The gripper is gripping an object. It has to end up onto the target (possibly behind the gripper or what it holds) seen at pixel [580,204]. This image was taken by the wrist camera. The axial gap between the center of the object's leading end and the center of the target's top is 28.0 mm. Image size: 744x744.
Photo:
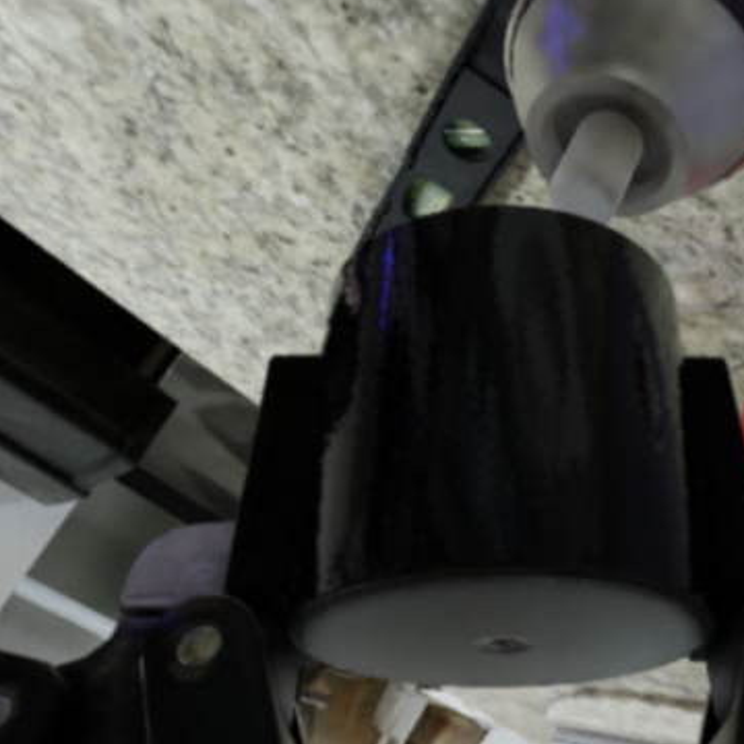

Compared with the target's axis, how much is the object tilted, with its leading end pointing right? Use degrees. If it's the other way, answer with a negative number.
-21
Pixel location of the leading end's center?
[502, 328]
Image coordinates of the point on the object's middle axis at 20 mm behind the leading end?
[502, 445]
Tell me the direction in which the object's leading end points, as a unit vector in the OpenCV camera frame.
[-0.02, -0.86, 0.50]
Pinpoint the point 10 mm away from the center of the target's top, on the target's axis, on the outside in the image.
[560, 247]
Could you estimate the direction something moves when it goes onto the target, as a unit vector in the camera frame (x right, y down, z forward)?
[0.34, -0.80, 0.49]
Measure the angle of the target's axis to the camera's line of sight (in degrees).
46
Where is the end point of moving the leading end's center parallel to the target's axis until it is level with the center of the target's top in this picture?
[562, 202]
